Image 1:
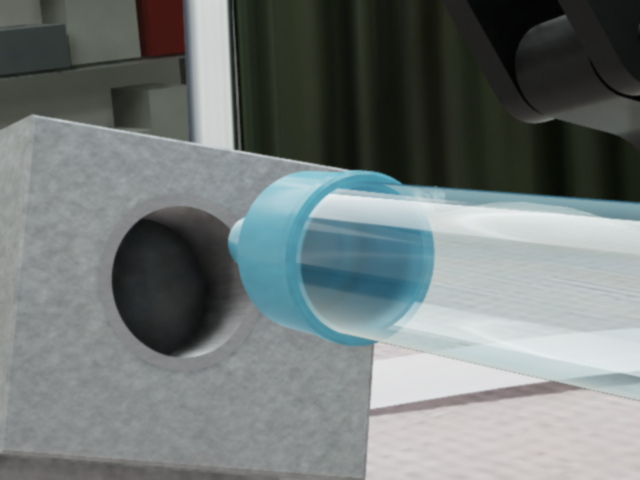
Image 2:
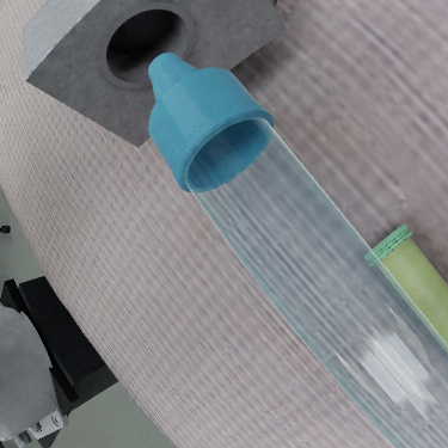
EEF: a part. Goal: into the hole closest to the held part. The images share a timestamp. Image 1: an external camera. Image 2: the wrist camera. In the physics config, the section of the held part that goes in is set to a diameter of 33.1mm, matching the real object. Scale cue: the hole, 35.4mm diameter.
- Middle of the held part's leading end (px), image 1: [249, 241]
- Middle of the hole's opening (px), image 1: [183, 281]
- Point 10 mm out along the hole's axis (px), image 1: [200, 278]
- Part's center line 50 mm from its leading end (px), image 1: [369, 259]
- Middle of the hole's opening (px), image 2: [147, 47]
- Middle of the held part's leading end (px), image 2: [161, 64]
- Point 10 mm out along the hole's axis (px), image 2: [153, 59]
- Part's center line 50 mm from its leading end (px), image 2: [232, 160]
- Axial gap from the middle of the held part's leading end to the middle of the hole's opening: 26.0 mm
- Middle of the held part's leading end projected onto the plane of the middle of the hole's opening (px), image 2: [145, 31]
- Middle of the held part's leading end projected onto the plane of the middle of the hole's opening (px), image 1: [200, 252]

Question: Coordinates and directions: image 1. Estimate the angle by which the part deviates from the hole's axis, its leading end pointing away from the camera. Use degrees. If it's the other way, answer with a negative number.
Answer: -0.3

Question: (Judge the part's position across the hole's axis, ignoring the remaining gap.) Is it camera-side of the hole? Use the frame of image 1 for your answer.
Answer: No.

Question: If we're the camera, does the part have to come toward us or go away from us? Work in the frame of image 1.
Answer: toward us

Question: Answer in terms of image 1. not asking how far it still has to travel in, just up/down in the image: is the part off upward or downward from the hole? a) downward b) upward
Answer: b

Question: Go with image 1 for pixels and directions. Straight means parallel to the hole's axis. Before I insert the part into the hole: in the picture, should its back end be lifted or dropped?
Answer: Lifted

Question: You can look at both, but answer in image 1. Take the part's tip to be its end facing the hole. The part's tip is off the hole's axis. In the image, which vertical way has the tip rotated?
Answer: Up
